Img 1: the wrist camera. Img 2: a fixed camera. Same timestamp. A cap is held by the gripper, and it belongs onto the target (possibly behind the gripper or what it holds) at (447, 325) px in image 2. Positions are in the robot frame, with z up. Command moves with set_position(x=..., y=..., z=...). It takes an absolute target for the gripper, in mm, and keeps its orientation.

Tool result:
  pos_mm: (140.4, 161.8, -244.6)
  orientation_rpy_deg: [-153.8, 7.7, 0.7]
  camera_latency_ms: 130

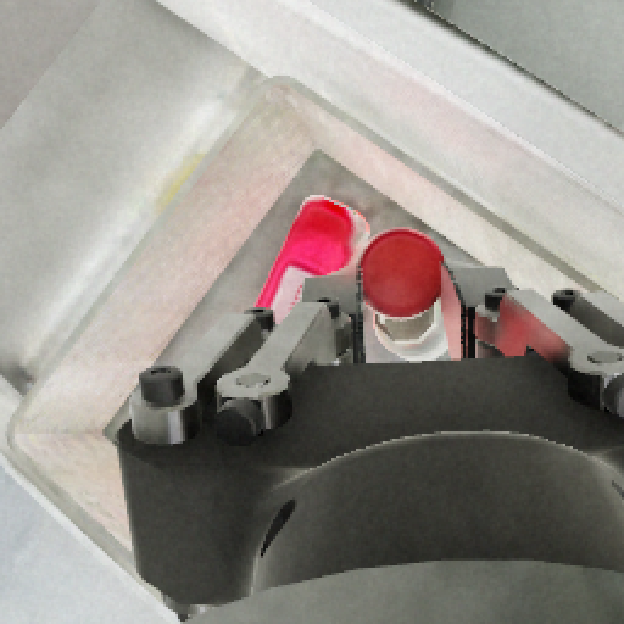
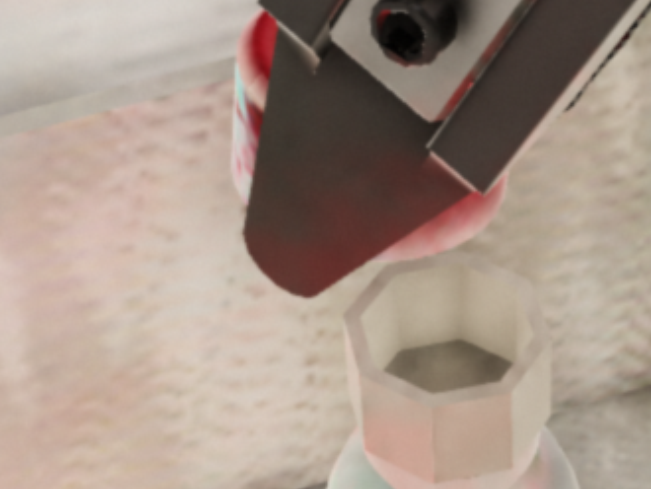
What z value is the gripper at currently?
-244.6

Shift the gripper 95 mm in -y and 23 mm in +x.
set_position(x=163.4, y=66.8, z=-244.6)

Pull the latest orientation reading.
[-153.8, 7.7, 0.7]
